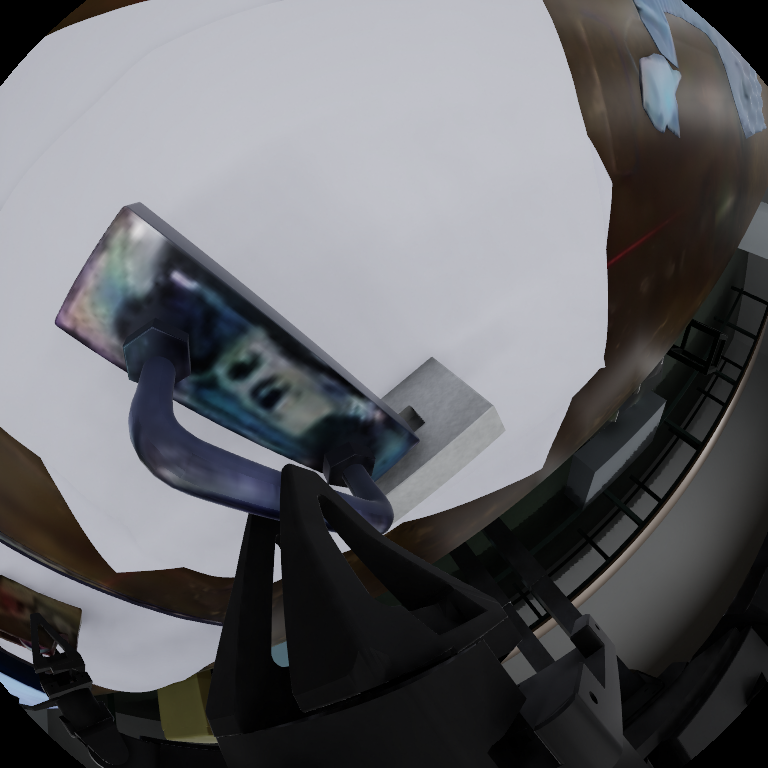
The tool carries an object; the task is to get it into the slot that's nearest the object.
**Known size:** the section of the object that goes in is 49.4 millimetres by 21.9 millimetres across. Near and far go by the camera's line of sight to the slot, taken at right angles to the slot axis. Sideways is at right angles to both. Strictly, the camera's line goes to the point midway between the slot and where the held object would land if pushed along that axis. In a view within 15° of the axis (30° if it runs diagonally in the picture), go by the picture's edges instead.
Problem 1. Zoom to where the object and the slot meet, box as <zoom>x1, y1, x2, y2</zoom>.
<zoom>60, 180, 470, 590</zoom>
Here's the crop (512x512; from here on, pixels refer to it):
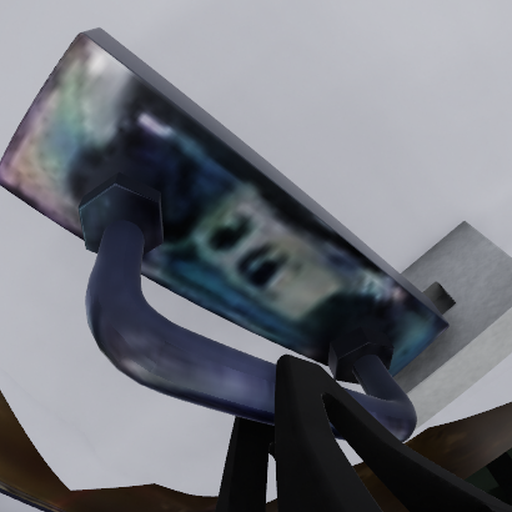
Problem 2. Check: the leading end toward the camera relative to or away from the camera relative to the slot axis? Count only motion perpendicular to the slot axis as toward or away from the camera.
toward
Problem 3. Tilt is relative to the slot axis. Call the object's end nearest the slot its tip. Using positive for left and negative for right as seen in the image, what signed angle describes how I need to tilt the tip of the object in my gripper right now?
9°
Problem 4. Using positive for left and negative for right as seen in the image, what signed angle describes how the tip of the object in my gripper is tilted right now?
-9°
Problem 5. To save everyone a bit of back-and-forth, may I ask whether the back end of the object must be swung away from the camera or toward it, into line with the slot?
Away
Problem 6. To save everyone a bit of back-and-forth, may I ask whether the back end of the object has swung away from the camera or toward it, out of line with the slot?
Toward
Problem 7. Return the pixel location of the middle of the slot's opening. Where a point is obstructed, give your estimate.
(410, 320)
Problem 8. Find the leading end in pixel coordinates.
(406, 343)
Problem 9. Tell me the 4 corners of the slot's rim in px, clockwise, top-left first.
(368, 336), (436, 280), (456, 302), (383, 363)
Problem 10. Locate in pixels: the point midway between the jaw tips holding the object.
(278, 383)
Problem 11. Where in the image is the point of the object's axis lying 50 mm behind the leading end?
(343, 307)
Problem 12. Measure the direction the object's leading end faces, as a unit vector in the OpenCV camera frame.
[0.56, 0.47, 0.69]
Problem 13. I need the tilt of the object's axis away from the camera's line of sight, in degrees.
39°
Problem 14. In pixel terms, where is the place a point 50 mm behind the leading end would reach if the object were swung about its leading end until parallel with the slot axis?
(349, 289)
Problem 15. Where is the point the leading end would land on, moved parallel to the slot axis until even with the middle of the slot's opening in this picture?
(411, 348)
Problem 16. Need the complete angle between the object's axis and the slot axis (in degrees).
10°
